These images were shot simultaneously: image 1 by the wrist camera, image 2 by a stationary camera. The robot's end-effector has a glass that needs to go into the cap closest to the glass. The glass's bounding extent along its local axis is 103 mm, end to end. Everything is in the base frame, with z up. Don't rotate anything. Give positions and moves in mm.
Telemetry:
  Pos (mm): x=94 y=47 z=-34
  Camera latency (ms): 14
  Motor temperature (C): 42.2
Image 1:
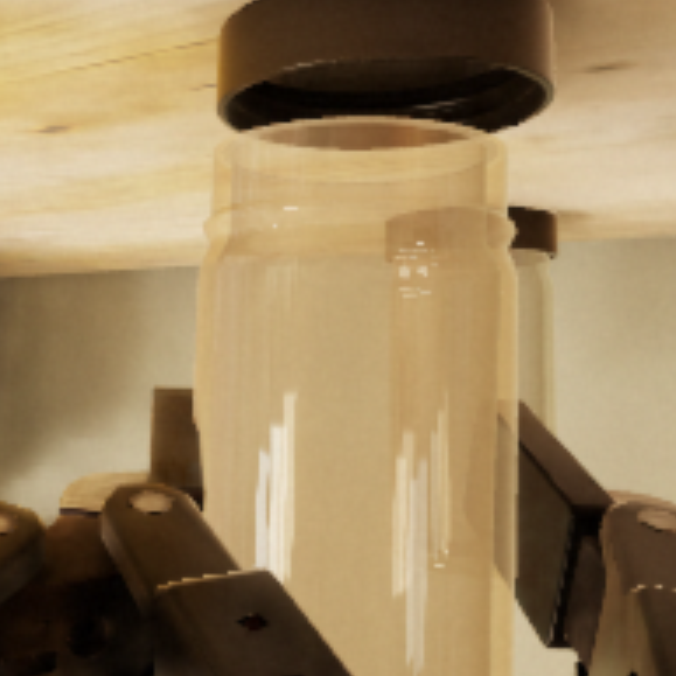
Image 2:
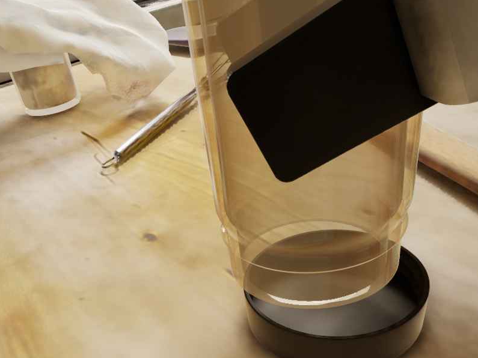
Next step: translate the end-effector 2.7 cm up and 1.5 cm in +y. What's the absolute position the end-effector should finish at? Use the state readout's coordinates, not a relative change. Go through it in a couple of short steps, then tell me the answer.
Now at x=94 y=47 z=-34
Move by x=0 y=15 z=27
x: 94 + 0 = 94
y: 47 + 15 = 62
z: -34 + 27 = -7
Answer: x=94 y=62 z=-7
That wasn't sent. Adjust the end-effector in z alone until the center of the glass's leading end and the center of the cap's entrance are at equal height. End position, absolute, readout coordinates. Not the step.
x=94 y=47 z=-40
